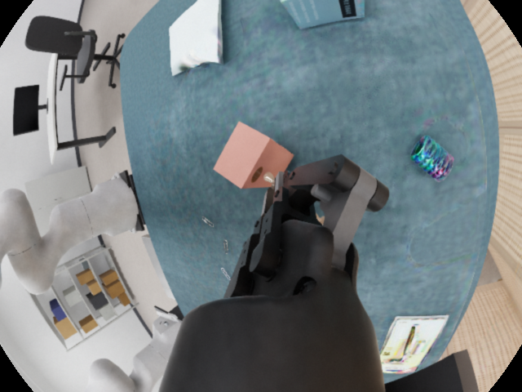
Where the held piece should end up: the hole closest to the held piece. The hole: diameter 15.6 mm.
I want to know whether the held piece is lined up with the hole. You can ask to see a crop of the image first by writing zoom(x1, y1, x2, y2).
zoom(230, 110, 330, 210)
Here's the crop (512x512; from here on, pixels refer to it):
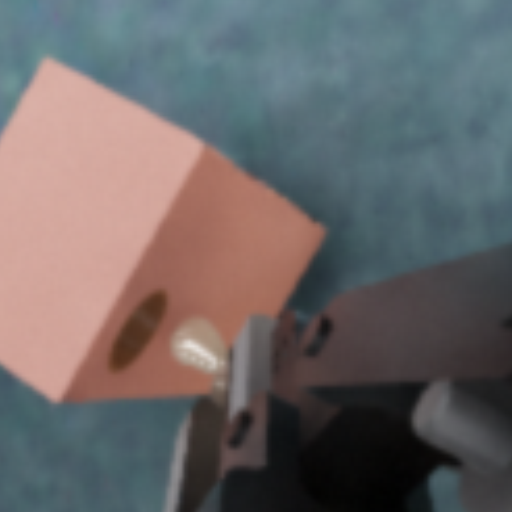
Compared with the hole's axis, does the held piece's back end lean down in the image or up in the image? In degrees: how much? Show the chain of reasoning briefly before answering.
Leading end at (181, 331)
10 mm back along its center line: (224, 366)
If it were straight, that would be at (228, 361)
The difference has a component of 6.2 px down in the image
At about 5.92 px/mm, that's 6.2 / 5.92 = 1.0 mm
Its back end leans asin(1.0 / 10) = 6° that way, so its leading end points up in the image
So: 6° down
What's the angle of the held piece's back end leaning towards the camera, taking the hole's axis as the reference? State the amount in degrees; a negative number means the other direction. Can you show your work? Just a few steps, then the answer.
If it were straight, the held piece would be seen about 73° from end-on
It's seen about 69° from end-on
Its back end leans 73 - 69 = 4° closer to the camera, so its leading end points farther from the camera
So: +4
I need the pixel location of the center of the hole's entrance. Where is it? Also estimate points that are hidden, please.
(138, 331)
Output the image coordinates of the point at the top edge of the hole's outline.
(162, 294)
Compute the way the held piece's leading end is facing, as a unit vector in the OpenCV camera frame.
[-0.72, -0.62, 0.32]
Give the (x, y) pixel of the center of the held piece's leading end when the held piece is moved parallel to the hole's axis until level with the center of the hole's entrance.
(148, 309)
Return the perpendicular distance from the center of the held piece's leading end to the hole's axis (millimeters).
4.5
